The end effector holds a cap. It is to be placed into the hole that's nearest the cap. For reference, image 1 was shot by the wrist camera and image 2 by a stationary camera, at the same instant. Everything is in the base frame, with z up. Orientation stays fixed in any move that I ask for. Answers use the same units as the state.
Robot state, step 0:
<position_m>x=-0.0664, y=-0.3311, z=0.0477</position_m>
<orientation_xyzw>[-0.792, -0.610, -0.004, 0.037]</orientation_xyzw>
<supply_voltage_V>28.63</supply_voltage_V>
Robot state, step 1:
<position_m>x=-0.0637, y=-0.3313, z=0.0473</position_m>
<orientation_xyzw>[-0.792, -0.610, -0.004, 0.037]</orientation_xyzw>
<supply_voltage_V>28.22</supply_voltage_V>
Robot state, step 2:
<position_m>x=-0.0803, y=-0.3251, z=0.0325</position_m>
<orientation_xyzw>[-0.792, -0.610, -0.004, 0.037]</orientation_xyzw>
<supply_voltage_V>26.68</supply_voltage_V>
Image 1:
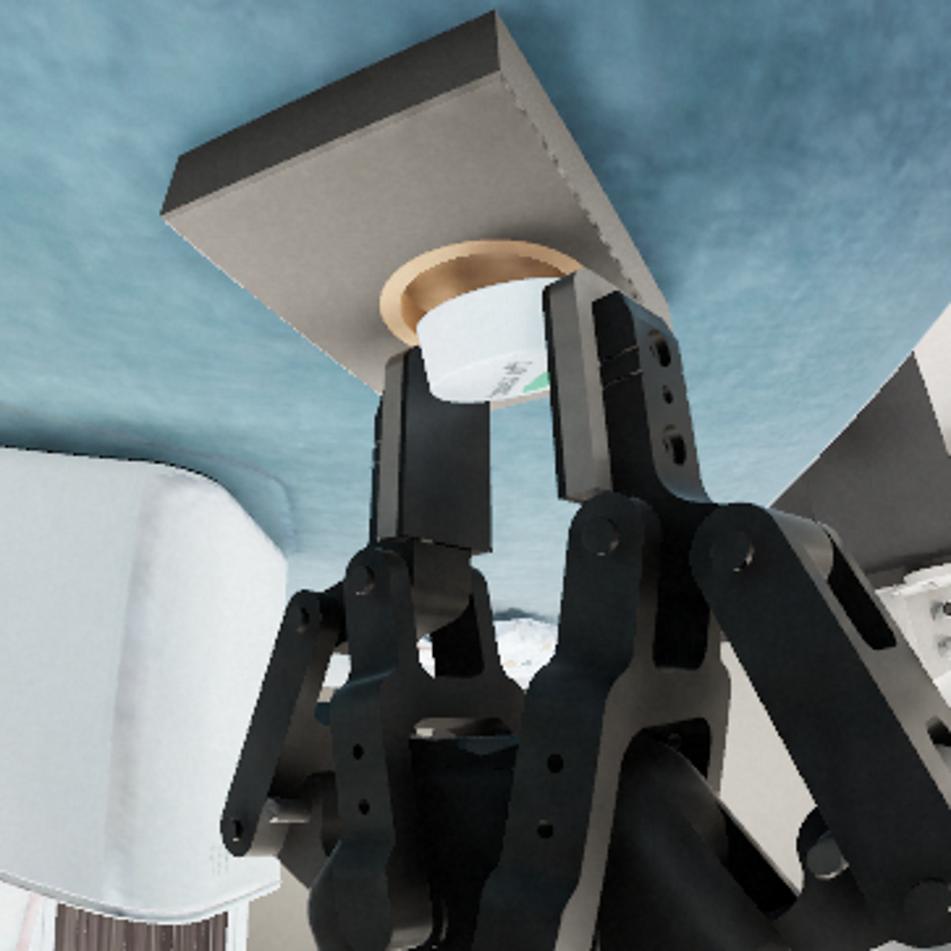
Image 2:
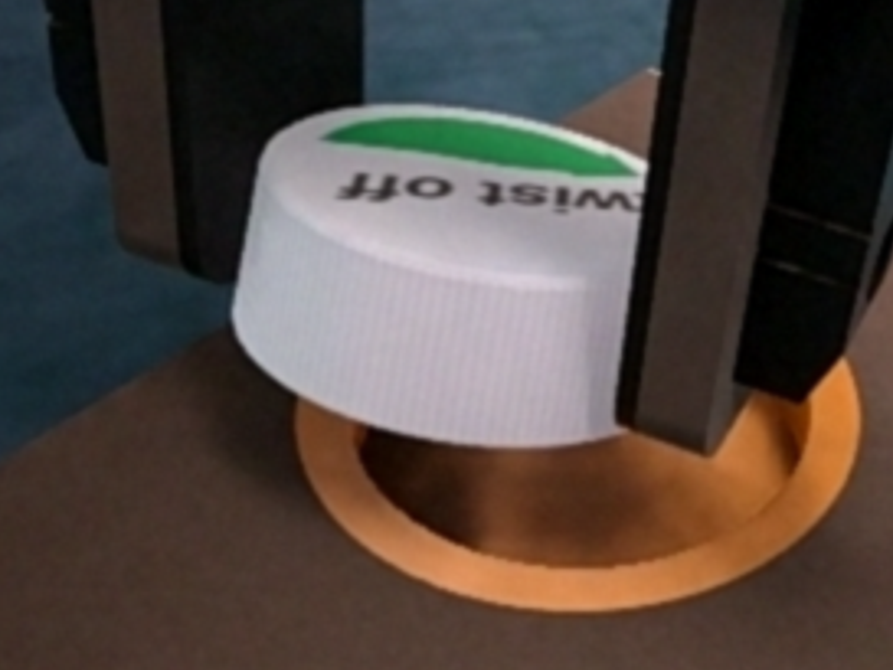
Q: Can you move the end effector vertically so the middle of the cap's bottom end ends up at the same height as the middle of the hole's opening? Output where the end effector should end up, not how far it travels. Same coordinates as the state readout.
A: x=-0.0803, y=-0.3251, z=0.0255
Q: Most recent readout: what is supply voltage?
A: 26.68 V
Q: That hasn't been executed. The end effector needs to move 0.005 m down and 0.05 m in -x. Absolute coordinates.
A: x=-0.1303, y=-0.3251, z=0.0275
